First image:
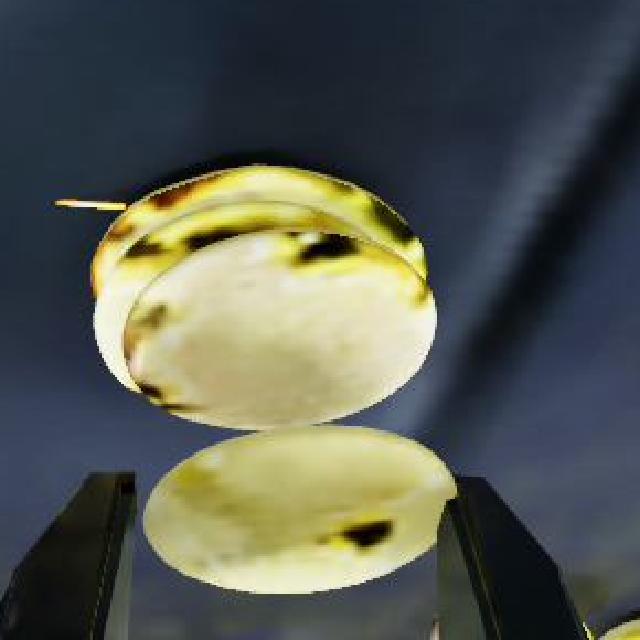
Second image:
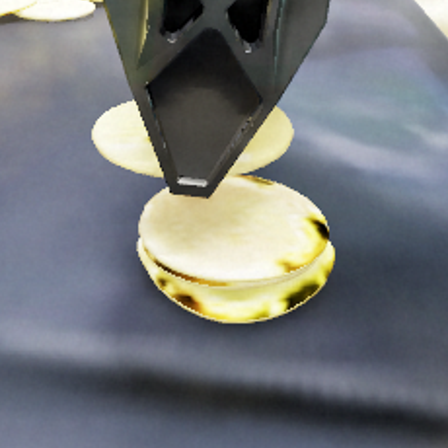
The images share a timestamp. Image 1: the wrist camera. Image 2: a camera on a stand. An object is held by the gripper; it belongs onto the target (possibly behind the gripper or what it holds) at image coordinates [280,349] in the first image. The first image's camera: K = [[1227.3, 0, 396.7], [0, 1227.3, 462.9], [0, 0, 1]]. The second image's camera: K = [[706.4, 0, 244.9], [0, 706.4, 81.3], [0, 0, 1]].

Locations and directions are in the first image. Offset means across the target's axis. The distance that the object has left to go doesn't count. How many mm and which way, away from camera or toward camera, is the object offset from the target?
7.3 mm away from the camera.
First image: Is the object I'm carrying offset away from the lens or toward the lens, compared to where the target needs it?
It's offset away from the lens.
